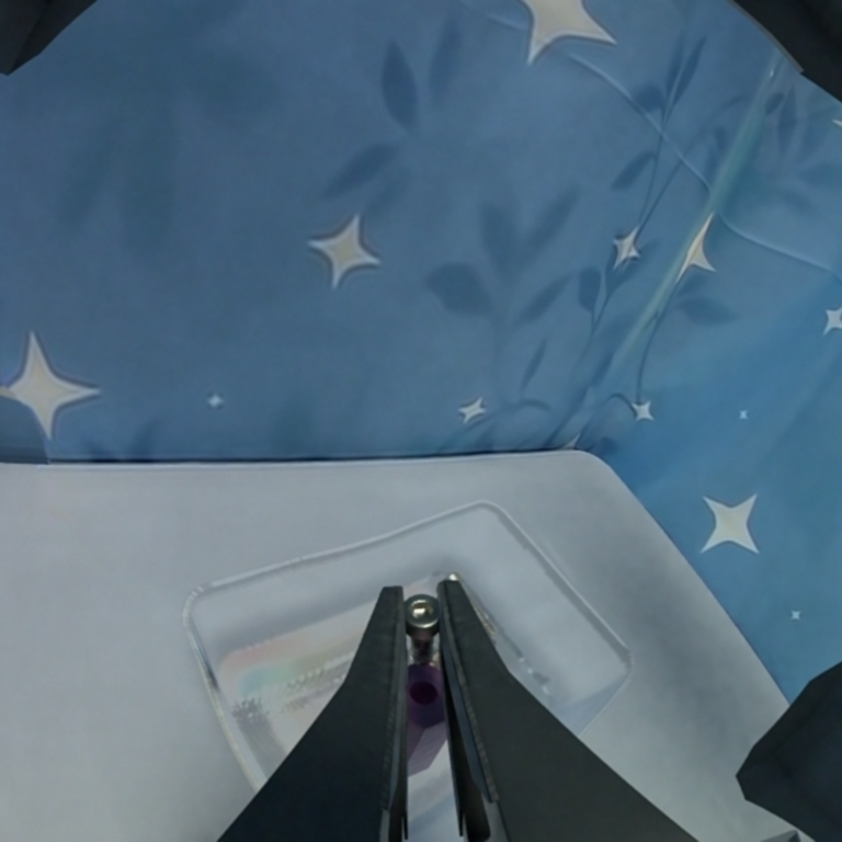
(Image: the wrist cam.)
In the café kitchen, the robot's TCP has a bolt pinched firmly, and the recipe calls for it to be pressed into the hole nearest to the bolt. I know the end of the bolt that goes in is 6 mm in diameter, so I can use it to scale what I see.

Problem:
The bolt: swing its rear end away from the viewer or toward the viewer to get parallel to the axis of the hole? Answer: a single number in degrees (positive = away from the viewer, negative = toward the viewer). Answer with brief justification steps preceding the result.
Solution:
Leading end at [422, 657]
20 mm back along its center line: [422, 624]
If it were straight, that would be at [439, 610]
The difference has a component of 16.1 px toward the viewer
At about 2.72 px/mm, that's 16.1 / 2.72 = 5.9 mm
Its rear end leans asin(5.9 / 20) = 17° that way, so its leading end points away from the viewer
Answer: 17

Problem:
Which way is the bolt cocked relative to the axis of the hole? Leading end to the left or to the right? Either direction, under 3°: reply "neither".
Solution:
right

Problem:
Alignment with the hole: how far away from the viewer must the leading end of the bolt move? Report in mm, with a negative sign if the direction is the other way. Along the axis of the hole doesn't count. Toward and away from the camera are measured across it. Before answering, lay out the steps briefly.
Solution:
Leading end at [422, 657], hole at [423, 692]
Gap along the axis ≈ 5.4 mm
Pushed straight in, it lands at [418, 668]
Its miss has a component of 21.2 px away from the viewer
Scale that way ≈ 2.67 px/mm
Offset = 21.2 / 2.67 = 7.9 mm
Answer: -7.9

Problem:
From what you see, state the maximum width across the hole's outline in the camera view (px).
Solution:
30

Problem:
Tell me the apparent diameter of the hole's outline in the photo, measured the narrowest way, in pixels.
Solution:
23

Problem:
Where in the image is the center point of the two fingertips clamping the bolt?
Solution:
[420, 597]

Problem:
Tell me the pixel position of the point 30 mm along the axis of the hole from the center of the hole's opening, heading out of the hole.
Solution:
[452, 623]

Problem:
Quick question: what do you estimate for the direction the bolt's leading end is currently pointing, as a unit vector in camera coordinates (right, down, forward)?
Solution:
[0.01, 0.84, 0.55]

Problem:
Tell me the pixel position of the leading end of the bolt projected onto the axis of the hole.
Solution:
[428, 682]

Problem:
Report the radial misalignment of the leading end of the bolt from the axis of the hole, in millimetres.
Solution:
8.9
